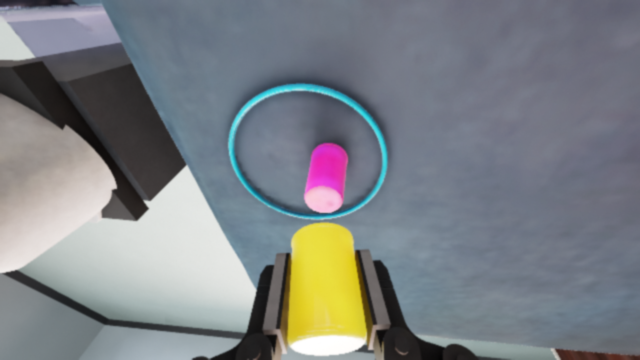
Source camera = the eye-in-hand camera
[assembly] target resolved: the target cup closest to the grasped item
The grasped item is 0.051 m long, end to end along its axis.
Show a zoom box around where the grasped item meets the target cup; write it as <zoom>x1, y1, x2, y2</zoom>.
<zoom>200, 120, 440, 360</zoom>
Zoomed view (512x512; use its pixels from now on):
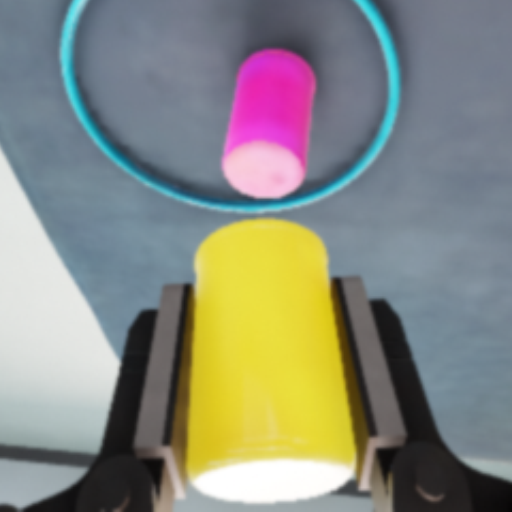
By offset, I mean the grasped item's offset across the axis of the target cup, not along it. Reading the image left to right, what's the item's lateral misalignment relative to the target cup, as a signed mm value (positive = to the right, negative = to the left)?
+3 mm
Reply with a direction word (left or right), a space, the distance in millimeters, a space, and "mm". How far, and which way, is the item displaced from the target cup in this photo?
right 3 mm
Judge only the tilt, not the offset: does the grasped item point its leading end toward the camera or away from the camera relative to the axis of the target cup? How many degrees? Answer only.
0.7 deg away
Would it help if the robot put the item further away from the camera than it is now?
No
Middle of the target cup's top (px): (263, 172)
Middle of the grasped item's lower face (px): (261, 261)
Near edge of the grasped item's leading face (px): (267, 218)
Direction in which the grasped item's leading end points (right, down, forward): [-0.04, -0.63, 0.77]
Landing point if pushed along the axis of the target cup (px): (271, 177)
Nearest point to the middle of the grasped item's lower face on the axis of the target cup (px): (251, 255)
